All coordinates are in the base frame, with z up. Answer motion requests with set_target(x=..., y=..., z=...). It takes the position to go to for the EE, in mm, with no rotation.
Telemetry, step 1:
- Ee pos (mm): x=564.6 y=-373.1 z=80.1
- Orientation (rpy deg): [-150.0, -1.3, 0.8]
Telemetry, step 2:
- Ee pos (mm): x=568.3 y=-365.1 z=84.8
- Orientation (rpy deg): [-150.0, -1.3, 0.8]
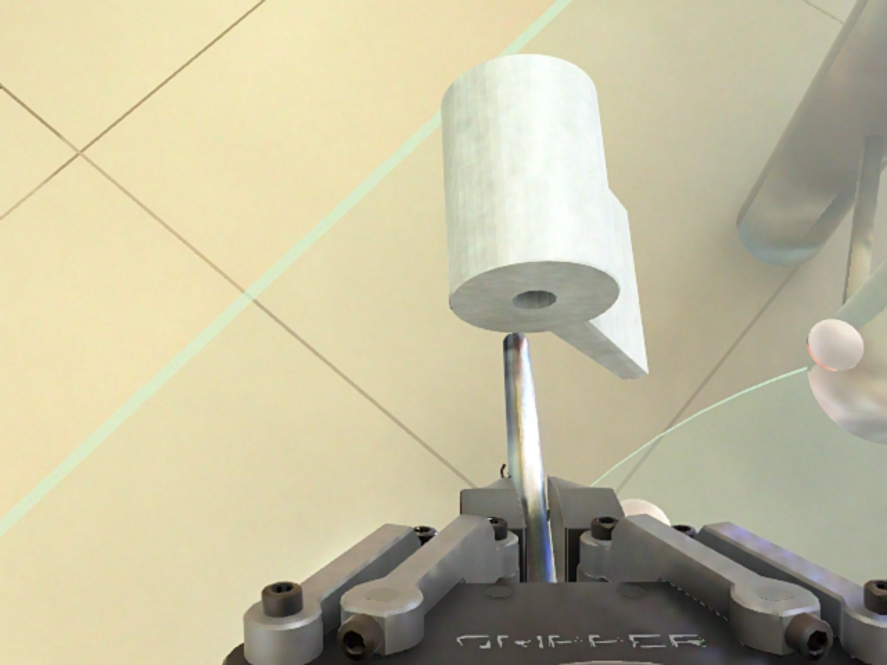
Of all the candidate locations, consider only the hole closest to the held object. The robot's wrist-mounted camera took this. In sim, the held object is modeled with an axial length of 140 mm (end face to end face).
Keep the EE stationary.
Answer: set_target(x=568.3, y=-365.1, z=84.8)
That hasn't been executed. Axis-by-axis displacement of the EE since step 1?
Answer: x=3.7 y=8.0 z=4.7
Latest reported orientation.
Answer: [-150.0, -1.3, 0.8]
